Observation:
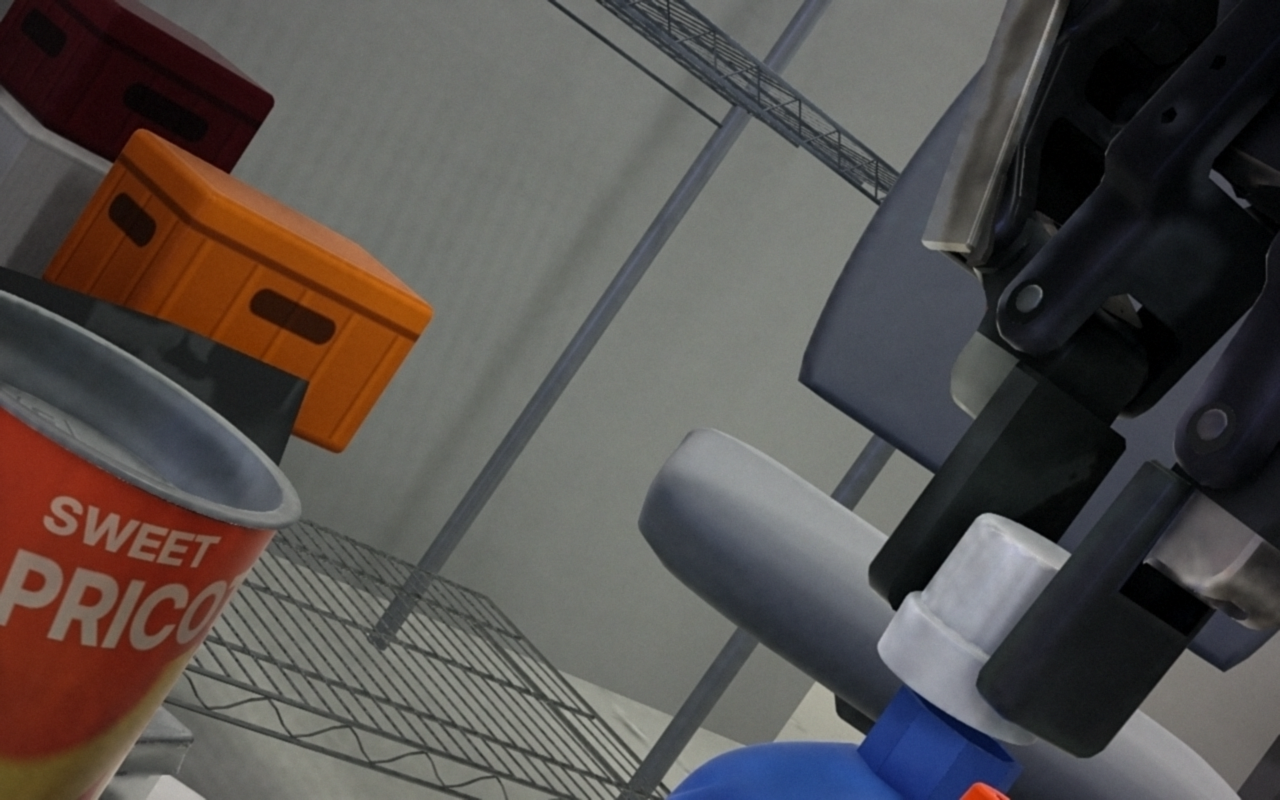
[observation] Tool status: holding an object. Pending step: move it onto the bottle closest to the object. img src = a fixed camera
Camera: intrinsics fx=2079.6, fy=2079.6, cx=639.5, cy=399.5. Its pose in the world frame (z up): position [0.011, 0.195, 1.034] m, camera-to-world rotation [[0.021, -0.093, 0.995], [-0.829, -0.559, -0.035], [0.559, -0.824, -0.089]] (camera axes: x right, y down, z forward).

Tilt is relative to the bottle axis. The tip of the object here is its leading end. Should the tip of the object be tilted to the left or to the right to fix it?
The tip should be tilted to the left.
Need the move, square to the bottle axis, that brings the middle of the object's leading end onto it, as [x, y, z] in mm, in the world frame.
[-0.1, -3.4, 0.0]
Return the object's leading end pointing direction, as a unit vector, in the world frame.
[0.10, -0.09, -0.99]
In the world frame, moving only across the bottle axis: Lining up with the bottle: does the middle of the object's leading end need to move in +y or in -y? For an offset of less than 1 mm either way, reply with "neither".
-y
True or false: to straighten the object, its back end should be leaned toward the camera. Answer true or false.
false
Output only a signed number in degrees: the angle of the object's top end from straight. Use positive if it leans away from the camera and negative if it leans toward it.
-7
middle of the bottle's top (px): [963, 725]
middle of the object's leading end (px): [954, 694]
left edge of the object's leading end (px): [876, 645]
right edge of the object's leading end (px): [1034, 744]
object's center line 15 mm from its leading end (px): [1011, 601]
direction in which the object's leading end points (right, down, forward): [-0.48, 0.86, 0.19]
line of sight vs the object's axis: 76 degrees
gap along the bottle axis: 3 mm
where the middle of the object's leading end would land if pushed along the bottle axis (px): [942, 711]
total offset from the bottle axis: 3 mm
